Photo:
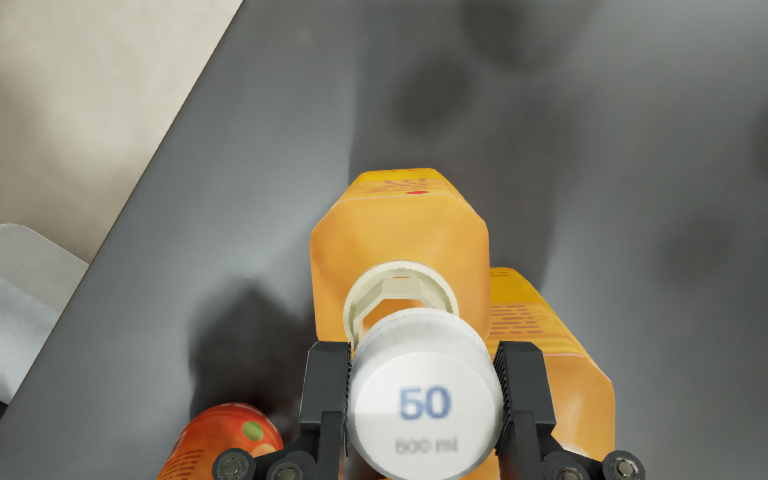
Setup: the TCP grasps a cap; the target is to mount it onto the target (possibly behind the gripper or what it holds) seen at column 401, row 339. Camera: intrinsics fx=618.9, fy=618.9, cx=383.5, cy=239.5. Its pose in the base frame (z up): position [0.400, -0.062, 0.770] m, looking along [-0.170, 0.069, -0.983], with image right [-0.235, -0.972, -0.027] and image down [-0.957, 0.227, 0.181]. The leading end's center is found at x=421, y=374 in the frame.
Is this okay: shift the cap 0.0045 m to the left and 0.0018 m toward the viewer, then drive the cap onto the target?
Yes. It's already straight, so go ahead.
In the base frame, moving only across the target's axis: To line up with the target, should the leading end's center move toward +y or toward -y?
+y
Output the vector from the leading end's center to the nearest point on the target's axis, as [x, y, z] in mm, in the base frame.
[2.6, 4.1, 0.0]
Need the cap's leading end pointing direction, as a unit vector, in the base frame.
[0.01, 0.00, -1.00]
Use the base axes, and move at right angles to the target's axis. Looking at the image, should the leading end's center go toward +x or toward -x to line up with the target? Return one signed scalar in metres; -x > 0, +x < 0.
-0.0026
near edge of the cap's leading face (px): x=418, y=307
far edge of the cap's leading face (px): x=423, y=439
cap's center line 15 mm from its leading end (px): x=423, y=404
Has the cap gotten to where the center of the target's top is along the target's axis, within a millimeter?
no
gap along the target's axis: 0.0192 m
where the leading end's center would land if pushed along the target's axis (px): x=418, y=345
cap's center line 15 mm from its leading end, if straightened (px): x=423, y=403
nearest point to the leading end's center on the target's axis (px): x=401, y=368
